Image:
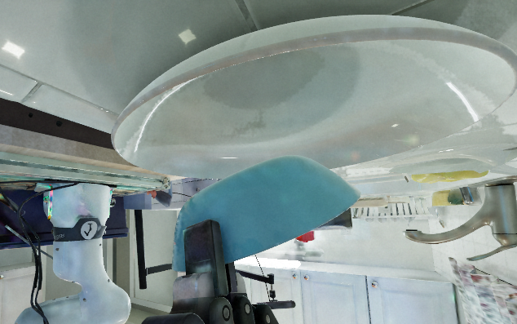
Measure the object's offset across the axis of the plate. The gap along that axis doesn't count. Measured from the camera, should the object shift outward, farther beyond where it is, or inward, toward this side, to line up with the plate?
Inward

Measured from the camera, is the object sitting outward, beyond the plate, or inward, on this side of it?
Outward

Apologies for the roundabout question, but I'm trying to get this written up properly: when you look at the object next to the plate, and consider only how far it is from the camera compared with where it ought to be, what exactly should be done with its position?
Move it closer to the camera

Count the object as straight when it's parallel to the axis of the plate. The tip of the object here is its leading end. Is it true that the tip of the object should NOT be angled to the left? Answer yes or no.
yes

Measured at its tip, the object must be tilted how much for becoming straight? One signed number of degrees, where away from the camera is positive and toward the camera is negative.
+6°

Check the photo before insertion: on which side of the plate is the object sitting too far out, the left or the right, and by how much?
The left, 27.3 mm

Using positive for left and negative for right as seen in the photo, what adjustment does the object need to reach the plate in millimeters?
-27.3 mm

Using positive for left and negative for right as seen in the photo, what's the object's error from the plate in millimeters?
+27.3 mm
